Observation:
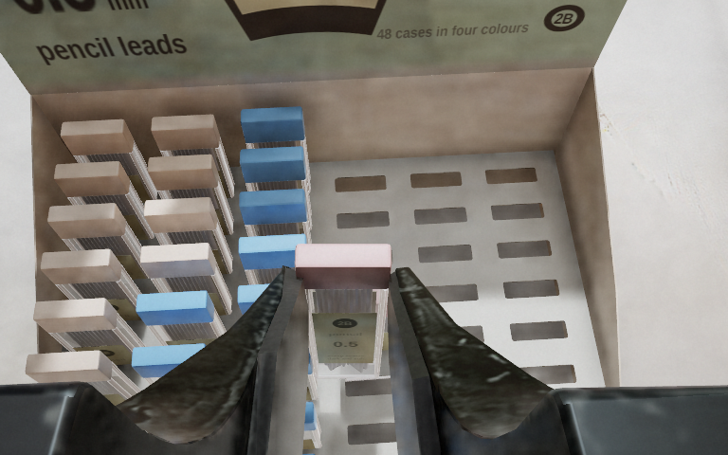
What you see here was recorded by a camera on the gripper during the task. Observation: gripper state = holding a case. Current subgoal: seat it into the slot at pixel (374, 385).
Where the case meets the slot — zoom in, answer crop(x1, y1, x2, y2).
crop(270, 240, 470, 440)
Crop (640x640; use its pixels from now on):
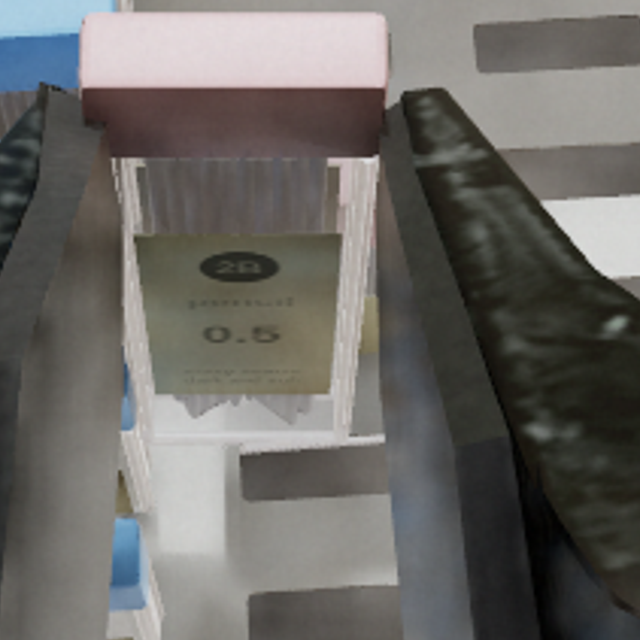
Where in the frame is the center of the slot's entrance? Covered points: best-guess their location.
(333, 466)
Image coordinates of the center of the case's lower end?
(244, 415)
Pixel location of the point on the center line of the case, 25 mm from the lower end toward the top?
(241, 320)
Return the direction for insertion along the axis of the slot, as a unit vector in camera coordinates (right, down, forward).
[0.00, 0.45, 0.89]
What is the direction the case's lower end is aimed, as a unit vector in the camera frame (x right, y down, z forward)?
[-0.01, 0.47, 0.88]
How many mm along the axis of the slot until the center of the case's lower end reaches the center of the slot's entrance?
Unclear when looking along the axis: probably 13 to 36 mm. A side view would help.
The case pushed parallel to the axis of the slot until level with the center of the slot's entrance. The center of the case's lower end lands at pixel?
(247, 470)
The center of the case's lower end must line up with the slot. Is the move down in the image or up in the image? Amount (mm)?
up, 0.4 mm
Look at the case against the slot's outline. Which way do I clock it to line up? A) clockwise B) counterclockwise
B
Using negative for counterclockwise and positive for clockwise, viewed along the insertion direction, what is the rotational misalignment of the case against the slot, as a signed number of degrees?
+3°
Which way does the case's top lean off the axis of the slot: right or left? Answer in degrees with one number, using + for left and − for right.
-1
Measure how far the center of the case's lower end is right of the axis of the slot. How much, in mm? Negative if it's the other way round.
-8.1
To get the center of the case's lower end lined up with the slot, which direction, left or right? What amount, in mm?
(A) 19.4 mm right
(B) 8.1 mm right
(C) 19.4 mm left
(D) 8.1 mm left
B
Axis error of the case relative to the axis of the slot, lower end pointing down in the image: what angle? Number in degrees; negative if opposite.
1
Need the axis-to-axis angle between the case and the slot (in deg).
1°
